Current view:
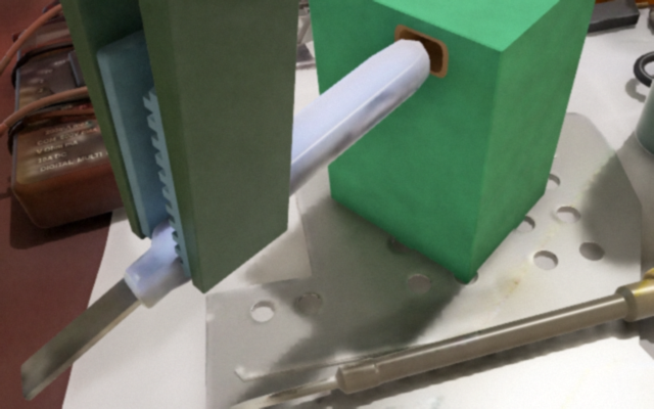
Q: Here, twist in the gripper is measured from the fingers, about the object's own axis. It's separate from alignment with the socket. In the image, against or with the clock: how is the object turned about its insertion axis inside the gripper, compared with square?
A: against the clock
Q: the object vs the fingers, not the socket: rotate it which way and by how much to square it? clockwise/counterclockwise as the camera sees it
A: clockwise, 6°
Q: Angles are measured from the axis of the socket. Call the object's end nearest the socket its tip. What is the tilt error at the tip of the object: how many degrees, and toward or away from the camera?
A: 2° toward the camera
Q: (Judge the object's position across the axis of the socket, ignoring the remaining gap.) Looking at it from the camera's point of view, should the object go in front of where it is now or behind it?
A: behind
